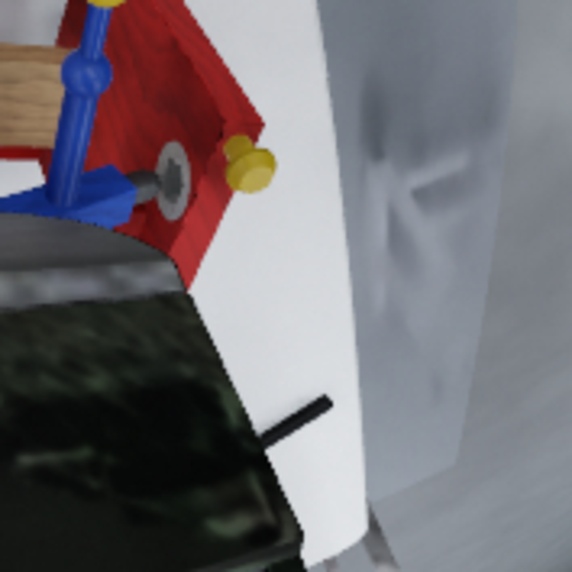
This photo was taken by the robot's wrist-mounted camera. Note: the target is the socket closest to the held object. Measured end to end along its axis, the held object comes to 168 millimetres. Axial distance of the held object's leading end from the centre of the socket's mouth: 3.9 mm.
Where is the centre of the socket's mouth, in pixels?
(173, 180)
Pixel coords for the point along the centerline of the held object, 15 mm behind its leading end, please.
(90, 202)
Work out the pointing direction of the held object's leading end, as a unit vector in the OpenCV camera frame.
[0.78, -0.26, 0.57]
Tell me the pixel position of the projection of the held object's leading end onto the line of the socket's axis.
(154, 180)
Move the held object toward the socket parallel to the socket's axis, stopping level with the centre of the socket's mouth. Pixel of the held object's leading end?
(173, 181)
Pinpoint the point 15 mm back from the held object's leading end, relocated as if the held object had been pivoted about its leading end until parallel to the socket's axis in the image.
(79, 180)
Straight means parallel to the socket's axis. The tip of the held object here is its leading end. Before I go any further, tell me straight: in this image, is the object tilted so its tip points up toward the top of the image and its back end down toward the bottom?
Yes
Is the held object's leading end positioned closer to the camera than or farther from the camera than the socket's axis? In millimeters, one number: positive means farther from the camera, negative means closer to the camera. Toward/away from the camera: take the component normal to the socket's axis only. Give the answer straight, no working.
-0.2
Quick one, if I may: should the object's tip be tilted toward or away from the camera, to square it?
Toward
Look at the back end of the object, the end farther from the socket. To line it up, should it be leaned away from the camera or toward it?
Away
